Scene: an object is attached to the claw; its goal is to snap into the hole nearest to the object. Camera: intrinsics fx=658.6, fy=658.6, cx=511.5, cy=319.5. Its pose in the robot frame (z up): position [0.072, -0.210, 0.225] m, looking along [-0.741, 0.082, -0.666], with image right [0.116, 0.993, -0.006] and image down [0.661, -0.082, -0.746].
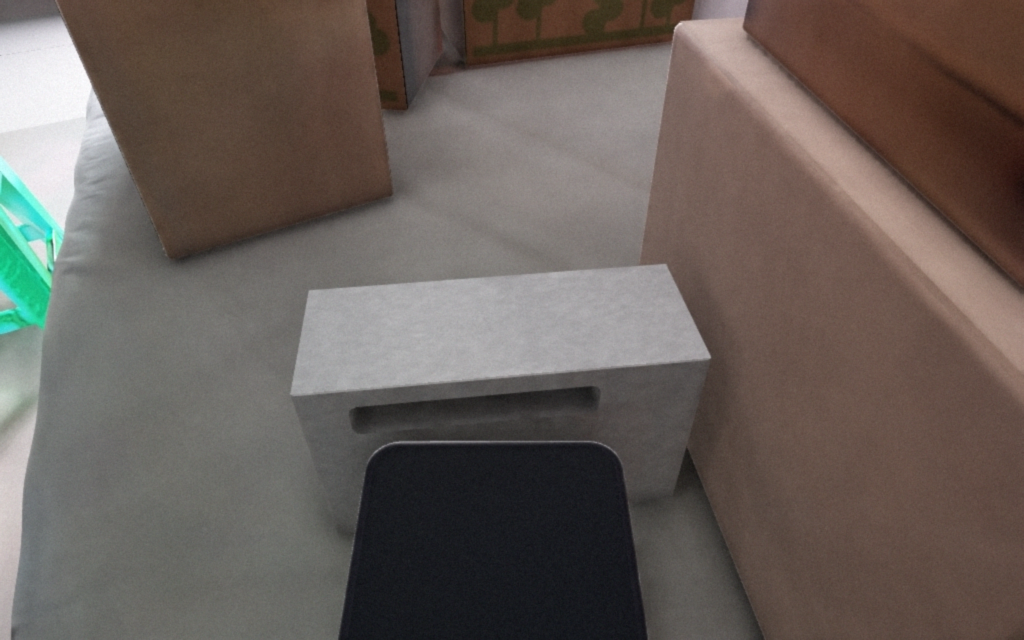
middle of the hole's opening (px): [477, 410]
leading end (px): [495, 447]
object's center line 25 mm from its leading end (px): [494, 522]
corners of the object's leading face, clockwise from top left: [384, 438], [605, 438], [601, 455], [387, 456]
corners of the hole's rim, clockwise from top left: [346, 407], [601, 385], [598, 412], [353, 434]
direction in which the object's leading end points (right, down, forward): [-0.01, -0.72, 0.69]
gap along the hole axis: 12.3 mm
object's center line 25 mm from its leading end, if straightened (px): [503, 518]
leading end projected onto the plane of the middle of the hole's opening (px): [491, 416]

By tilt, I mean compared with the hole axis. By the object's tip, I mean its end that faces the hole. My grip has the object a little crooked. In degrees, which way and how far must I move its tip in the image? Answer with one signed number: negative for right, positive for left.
6°

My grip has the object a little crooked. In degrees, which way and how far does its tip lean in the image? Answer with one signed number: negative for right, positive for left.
-6°

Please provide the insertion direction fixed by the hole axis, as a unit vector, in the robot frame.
[-1.00, 0.00, 0.00]

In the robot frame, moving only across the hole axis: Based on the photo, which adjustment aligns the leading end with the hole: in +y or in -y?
-y

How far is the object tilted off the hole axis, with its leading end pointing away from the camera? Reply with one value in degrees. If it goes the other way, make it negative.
-4

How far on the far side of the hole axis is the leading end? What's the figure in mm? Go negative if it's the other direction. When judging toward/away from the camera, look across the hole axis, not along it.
4.2

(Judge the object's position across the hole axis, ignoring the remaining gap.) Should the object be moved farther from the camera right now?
No
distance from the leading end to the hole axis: 6.1 mm
